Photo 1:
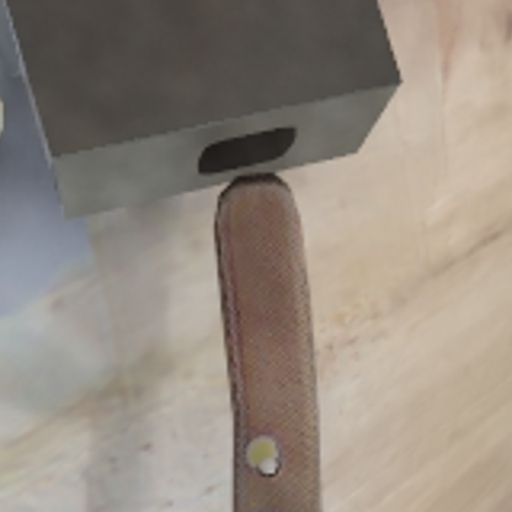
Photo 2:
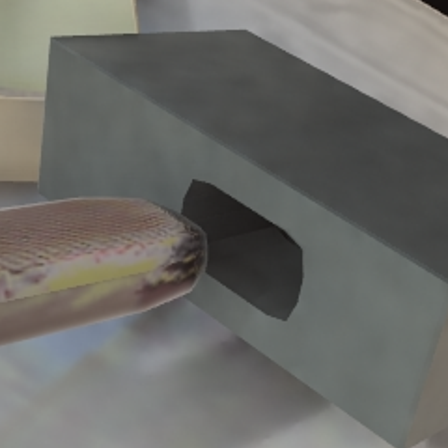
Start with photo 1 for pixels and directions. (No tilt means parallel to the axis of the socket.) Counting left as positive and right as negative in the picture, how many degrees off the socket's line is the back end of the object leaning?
13°

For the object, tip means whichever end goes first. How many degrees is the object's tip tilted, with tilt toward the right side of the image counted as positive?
13°

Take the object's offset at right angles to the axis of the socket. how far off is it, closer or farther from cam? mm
closer, 3 mm

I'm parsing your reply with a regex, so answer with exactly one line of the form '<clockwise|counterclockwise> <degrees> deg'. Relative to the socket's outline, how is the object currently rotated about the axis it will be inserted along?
counterclockwise 9 deg

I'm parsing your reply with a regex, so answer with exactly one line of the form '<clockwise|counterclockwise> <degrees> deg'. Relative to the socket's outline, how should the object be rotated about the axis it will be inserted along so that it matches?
clockwise 9 deg
